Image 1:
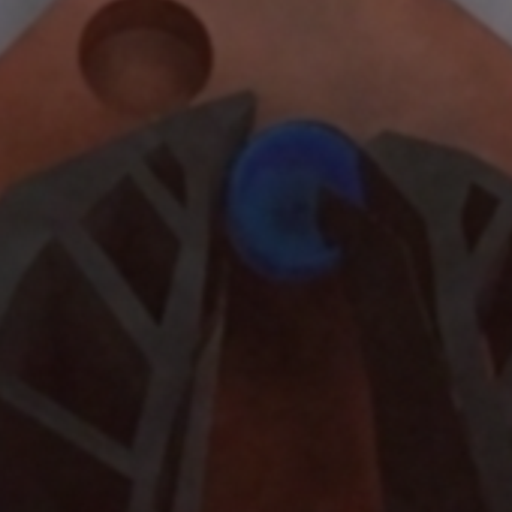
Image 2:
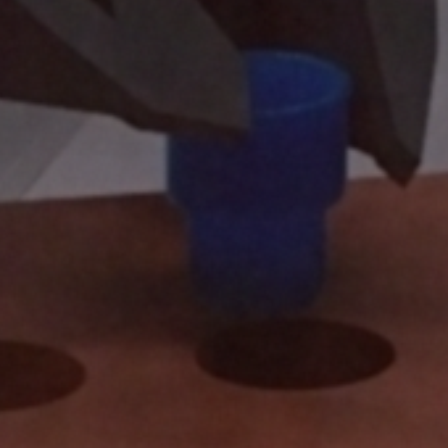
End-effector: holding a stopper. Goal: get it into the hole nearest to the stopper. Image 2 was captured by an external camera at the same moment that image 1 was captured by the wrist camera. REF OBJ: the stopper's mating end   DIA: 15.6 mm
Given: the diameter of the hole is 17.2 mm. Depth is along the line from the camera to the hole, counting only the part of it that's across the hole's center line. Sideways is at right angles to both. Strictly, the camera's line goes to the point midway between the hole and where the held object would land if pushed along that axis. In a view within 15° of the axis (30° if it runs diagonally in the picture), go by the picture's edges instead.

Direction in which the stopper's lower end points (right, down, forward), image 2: [0.02, 0.91, 0.41]
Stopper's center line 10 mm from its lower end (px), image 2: (256, 188)
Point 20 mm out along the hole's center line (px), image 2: (293, 131)
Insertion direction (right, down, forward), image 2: [0.02, 0.92, 0.40]
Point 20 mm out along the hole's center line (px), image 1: (332, 134)
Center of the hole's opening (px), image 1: (307, 183)
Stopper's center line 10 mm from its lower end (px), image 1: (291, 215)

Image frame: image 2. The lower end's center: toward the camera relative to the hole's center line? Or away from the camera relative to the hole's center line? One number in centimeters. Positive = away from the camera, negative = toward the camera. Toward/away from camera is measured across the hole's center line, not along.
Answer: 0.77

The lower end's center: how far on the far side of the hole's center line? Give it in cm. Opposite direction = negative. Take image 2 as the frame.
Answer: 0.77
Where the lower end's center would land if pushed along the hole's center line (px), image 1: (278, 241)
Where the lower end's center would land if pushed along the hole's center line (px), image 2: (257, 322)
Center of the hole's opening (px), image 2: (295, 354)
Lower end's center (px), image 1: (280, 236)
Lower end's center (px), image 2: (257, 298)
